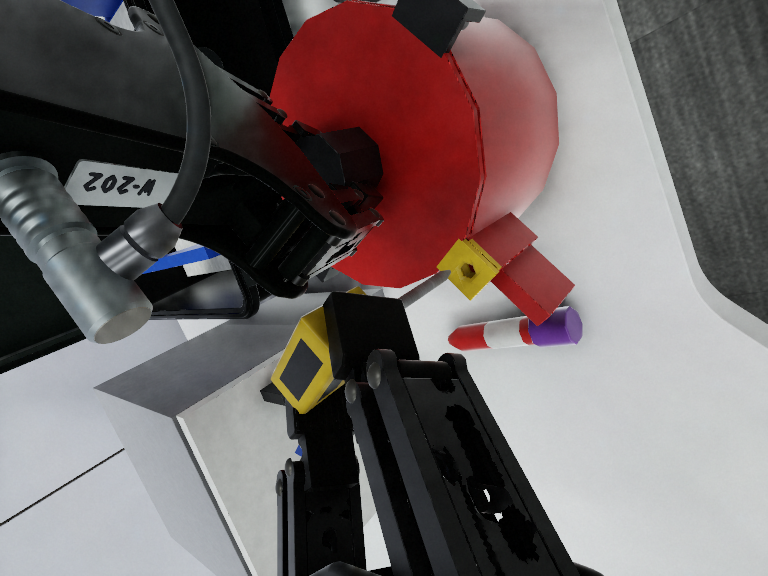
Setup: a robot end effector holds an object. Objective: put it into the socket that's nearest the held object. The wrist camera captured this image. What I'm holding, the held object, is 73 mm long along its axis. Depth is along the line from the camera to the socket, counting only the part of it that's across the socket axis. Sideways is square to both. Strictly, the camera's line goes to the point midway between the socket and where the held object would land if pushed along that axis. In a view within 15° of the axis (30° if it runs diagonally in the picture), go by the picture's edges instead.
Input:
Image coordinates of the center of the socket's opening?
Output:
(466, 272)
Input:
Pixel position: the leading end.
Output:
(449, 271)
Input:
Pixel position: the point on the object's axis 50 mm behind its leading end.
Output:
(360, 330)
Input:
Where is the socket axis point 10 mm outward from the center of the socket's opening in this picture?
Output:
(453, 281)
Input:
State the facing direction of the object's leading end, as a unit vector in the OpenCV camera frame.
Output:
[0.61, -0.36, 0.71]
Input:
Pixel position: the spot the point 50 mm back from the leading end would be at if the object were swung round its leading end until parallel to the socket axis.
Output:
(360, 333)
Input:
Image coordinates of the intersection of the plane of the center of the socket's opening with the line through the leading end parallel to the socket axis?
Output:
(468, 258)
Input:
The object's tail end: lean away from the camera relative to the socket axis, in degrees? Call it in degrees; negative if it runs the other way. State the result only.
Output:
-1
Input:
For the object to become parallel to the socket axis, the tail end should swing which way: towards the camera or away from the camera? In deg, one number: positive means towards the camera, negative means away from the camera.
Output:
-1
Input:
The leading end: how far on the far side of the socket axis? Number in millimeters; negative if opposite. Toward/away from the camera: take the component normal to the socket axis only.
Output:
-4.6
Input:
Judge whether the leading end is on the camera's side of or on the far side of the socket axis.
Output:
Camera's side
